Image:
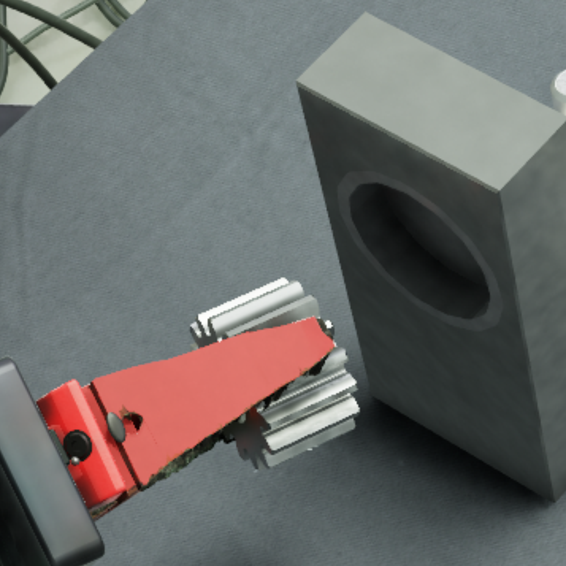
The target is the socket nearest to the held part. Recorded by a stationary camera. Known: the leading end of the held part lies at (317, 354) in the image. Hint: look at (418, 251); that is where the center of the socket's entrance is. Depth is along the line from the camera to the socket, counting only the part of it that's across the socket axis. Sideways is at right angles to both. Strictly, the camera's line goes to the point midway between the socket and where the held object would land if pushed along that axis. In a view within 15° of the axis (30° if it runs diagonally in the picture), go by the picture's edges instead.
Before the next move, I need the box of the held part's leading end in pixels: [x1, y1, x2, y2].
[275, 277, 359, 430]
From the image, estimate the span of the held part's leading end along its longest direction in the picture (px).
167
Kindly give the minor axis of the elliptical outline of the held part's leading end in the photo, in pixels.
55
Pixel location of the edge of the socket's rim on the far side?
(393, 278)
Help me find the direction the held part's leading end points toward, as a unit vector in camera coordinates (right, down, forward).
[0.85, -0.37, 0.37]
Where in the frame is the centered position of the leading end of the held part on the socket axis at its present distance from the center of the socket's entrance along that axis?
(319, 355)
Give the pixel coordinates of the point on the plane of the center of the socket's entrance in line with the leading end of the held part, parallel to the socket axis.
(416, 250)
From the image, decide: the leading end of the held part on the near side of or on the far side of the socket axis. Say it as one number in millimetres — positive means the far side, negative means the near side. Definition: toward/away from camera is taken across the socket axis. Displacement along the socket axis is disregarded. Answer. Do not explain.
0.4
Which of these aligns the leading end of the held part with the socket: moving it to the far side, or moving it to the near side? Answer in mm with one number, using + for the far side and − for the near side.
-0.4
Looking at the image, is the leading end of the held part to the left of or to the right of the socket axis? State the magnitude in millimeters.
0.7 mm left
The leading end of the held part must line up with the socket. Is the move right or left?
right
